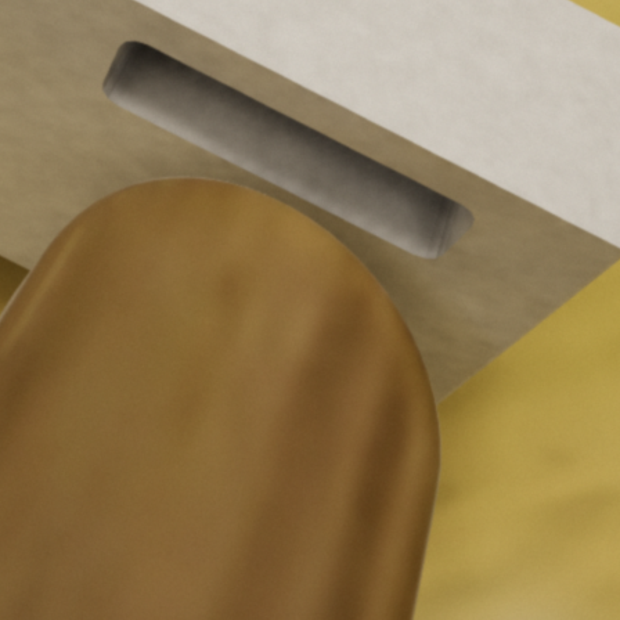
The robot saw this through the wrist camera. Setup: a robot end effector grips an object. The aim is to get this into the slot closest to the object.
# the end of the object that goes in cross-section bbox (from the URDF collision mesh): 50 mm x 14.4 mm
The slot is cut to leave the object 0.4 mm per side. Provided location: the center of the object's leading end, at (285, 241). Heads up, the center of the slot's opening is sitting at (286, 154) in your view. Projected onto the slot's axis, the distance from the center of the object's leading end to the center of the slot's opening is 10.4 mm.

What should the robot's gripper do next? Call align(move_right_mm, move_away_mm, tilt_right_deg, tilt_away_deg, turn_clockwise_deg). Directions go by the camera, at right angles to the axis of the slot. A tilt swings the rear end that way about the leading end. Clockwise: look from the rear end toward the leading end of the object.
align(-4.1, -2.4, 1, 14, -6)

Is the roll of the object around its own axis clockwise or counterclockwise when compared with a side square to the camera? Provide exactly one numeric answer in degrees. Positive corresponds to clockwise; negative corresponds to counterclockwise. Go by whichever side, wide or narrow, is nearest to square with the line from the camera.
14.9

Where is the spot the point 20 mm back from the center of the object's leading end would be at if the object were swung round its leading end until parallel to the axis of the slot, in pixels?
(229, 387)

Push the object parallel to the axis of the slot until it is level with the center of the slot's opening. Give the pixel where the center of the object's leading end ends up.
(311, 175)
